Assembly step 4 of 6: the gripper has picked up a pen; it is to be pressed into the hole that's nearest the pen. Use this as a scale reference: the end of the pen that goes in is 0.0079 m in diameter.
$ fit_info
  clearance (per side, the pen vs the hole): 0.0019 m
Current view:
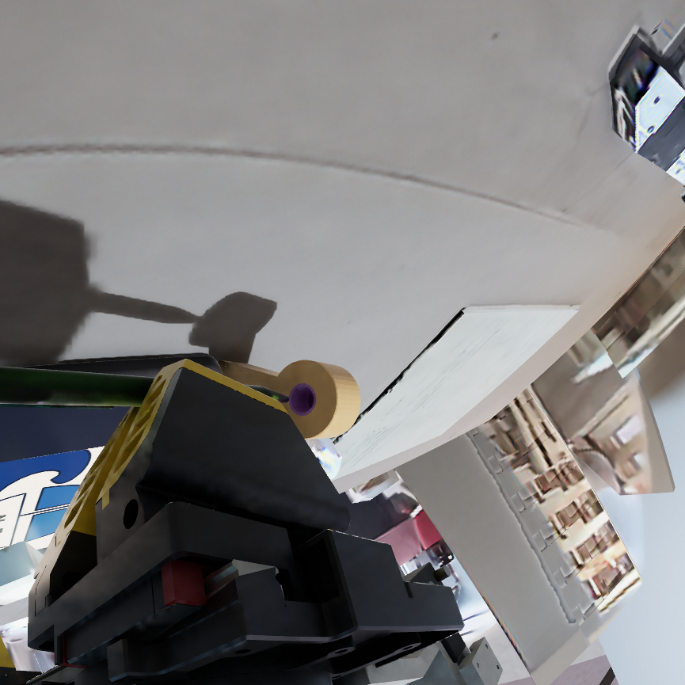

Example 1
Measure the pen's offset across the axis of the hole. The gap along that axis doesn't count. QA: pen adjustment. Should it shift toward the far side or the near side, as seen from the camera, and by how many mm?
Near side, 3.7 mm
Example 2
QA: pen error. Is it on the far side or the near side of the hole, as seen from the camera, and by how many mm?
Far side, 3.7 mm
